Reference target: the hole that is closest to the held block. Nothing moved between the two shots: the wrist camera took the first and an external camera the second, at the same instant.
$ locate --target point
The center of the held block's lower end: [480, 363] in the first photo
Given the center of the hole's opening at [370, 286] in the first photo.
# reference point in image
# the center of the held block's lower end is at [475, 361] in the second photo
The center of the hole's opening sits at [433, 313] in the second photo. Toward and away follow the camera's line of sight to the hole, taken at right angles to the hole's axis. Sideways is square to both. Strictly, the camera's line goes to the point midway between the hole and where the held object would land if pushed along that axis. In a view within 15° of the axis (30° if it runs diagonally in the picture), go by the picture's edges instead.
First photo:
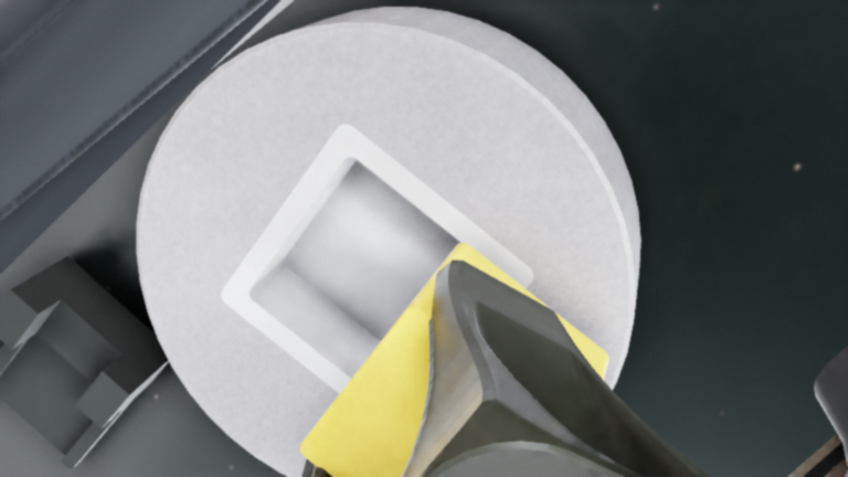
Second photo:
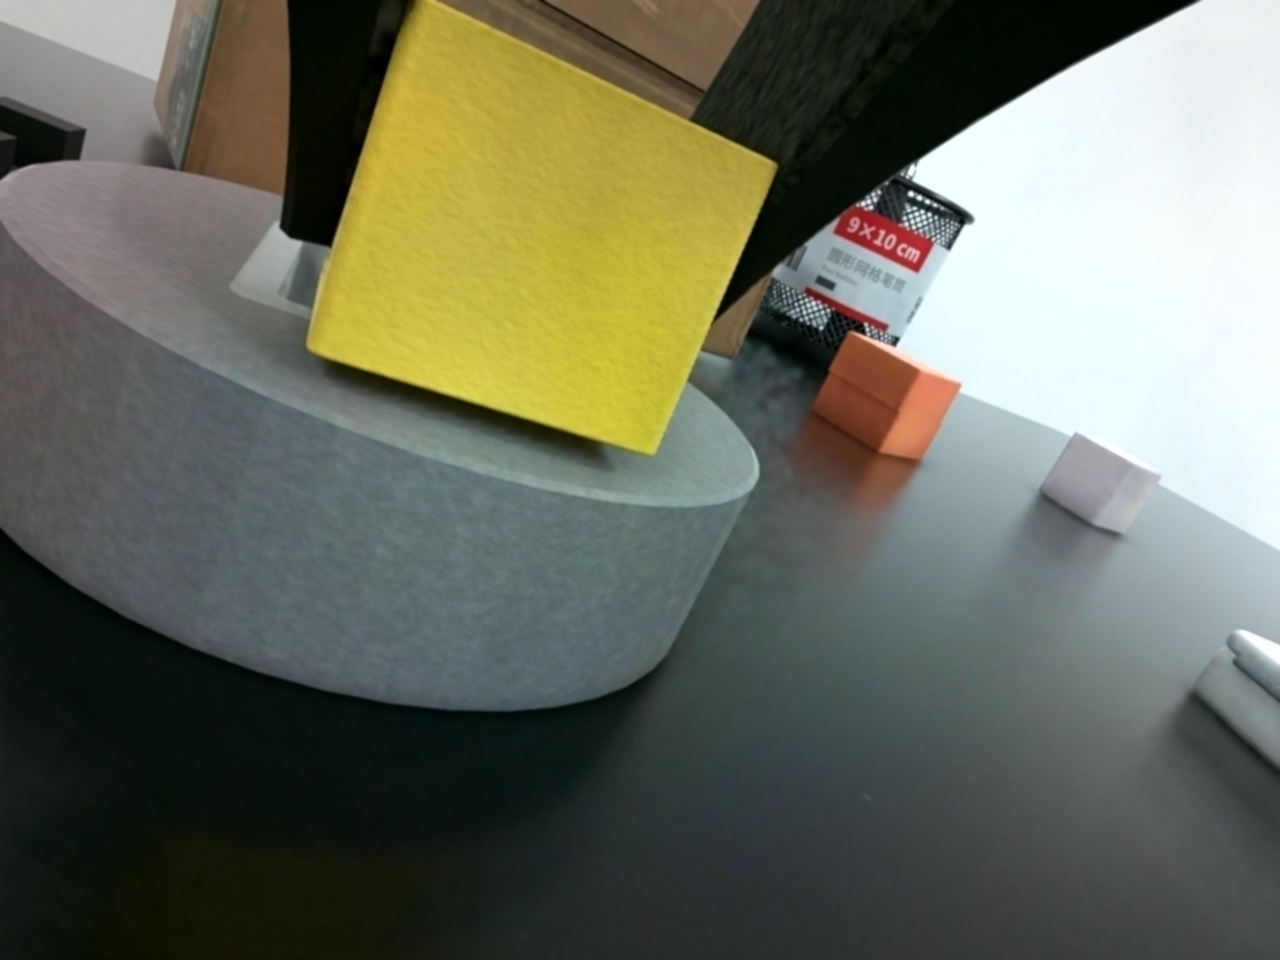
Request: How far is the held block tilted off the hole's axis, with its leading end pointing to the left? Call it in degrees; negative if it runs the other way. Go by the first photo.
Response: -2
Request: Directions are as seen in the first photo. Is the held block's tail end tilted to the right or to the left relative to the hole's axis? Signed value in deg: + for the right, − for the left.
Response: -2
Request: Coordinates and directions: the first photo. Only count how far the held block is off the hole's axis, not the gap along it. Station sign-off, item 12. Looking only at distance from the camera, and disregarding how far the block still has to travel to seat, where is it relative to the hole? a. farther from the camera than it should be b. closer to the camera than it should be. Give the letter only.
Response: a
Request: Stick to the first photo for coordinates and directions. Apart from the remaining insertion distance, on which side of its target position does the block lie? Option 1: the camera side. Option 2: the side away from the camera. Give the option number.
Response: 2
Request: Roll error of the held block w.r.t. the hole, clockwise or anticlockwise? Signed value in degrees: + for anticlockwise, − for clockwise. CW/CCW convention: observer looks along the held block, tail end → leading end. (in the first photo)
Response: 1
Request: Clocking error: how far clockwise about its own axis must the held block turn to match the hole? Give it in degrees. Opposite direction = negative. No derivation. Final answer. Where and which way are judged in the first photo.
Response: 1
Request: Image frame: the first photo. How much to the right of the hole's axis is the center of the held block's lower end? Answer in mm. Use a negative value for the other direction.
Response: 25.3
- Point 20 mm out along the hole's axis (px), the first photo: [335, 329]
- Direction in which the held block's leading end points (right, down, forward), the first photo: [0.28, -0.31, 0.91]
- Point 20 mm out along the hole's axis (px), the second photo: [486, 171]
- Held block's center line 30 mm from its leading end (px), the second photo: [570, 93]
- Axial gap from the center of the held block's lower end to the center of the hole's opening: 2.4 mm
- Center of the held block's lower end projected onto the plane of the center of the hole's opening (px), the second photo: [467, 380]
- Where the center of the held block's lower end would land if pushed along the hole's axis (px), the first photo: [483, 357]
